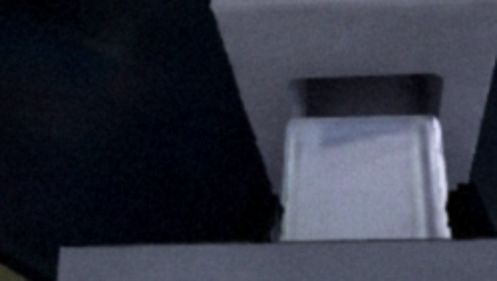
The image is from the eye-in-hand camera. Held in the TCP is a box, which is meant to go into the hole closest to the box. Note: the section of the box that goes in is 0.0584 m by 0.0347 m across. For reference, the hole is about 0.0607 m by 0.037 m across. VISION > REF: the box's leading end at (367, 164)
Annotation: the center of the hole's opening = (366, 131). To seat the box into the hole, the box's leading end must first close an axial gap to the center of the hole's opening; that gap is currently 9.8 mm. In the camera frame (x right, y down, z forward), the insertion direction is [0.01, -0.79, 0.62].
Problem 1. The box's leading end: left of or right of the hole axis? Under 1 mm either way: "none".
none
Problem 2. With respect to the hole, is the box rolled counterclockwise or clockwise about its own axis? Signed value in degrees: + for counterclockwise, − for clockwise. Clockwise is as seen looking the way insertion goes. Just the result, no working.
+2
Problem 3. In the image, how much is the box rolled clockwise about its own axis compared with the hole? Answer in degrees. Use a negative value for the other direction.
-2
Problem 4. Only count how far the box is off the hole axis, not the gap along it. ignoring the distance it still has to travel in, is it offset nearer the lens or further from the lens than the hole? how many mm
nearer the lens, 2.2 mm
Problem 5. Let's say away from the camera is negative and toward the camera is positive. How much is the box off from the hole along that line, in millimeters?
+2.2 mm
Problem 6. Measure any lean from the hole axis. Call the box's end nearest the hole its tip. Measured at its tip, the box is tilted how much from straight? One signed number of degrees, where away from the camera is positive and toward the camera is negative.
+3°
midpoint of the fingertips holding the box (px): (365, 248)
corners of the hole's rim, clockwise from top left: (283, 77), (444, 72), (431, 174), (306, 177)
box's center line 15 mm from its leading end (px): (369, 223)
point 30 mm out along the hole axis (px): (370, 250)
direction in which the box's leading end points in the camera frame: [0.02, -0.75, 0.66]
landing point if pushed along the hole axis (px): (366, 128)
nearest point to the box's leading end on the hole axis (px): (367, 167)
